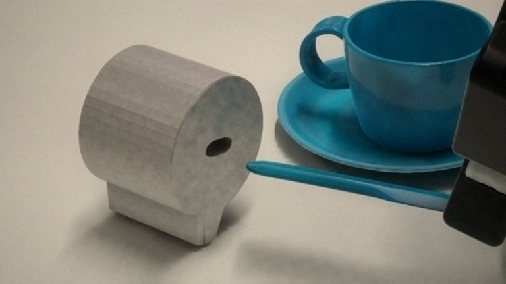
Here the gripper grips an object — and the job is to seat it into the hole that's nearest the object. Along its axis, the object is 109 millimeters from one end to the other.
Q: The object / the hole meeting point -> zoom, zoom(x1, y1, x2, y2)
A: zoom(170, 80, 350, 260)
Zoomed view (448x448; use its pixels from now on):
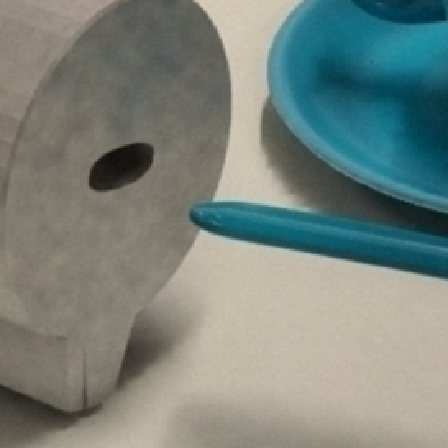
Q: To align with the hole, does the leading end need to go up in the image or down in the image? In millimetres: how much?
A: 2.4 mm up
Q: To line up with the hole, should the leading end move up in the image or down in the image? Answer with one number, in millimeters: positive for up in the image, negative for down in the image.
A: 2.4
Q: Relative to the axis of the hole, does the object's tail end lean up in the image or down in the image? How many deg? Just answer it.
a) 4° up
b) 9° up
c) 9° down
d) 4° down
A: b
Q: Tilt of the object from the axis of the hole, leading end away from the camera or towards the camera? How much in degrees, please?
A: 9° towards
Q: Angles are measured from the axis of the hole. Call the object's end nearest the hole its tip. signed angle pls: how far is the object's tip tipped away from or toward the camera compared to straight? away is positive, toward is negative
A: -9°
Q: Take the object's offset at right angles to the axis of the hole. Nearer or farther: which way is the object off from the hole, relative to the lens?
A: Farther
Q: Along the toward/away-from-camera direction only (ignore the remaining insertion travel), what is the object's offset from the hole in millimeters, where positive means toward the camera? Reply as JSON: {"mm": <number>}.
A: {"mm": -2.9}
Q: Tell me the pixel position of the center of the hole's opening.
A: x=121, y=167
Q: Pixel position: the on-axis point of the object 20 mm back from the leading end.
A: x=324, y=236
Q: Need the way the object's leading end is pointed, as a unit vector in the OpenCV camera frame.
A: [-0.90, -0.16, 0.39]
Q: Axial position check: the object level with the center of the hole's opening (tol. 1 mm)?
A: No
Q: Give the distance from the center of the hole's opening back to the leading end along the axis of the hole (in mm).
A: 12.2
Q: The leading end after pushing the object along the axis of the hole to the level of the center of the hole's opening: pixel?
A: x=126, y=186
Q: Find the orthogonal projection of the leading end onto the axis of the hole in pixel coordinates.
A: x=189, y=192
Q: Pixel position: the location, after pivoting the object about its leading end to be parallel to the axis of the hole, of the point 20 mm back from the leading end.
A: x=307, y=254
